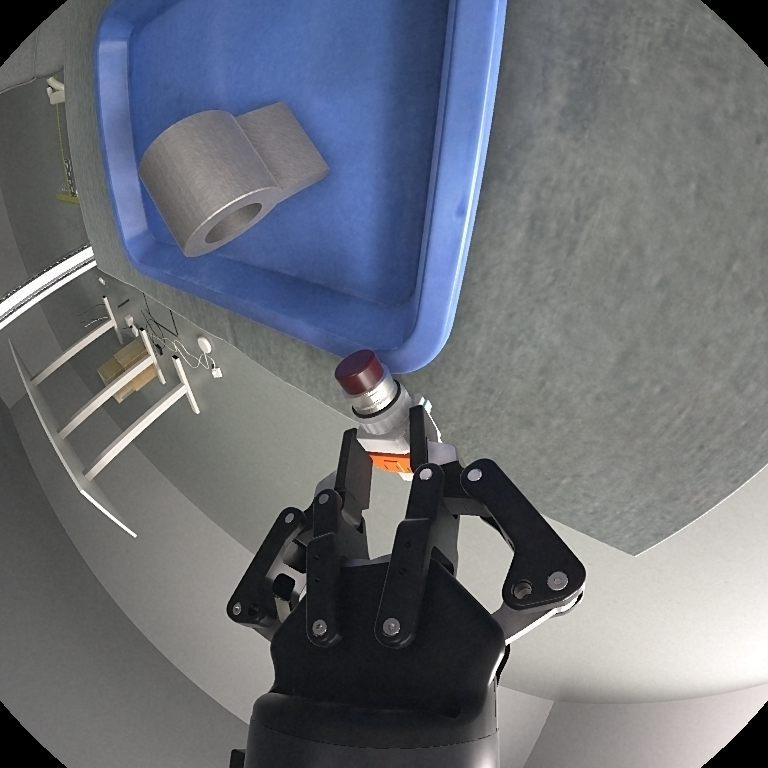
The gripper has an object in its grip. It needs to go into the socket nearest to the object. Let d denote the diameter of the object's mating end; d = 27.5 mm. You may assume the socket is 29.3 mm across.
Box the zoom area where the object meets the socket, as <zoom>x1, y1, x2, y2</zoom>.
<zoom>40, 90, 500, 550</zoom>
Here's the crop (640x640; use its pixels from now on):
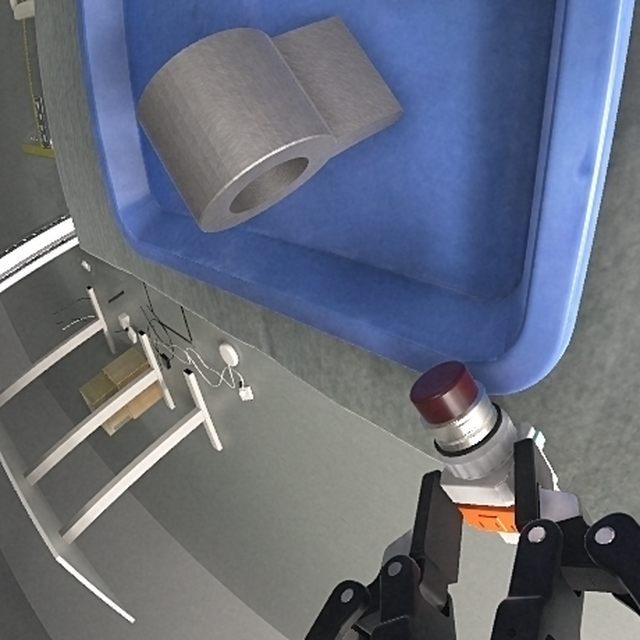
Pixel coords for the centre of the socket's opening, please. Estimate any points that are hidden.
[269, 185]
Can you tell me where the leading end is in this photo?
[435, 379]
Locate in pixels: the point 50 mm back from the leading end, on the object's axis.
[502, 480]
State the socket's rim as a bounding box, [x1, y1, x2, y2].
[229, 157, 308, 213]
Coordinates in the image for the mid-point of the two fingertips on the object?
[487, 470]
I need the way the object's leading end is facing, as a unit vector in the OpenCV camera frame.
[-0.46, -0.73, -0.51]
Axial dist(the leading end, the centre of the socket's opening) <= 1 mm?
No
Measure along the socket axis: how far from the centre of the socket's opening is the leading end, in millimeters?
81.9 mm
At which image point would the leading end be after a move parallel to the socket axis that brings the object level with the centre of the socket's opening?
[296, 165]
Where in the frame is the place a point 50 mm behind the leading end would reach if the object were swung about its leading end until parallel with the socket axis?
[510, 492]
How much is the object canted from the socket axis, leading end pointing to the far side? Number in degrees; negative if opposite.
-10.6
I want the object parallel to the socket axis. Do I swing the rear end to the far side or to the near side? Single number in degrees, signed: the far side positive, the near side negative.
-10.6
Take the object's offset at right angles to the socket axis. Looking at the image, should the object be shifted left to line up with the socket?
Yes
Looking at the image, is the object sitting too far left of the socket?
No
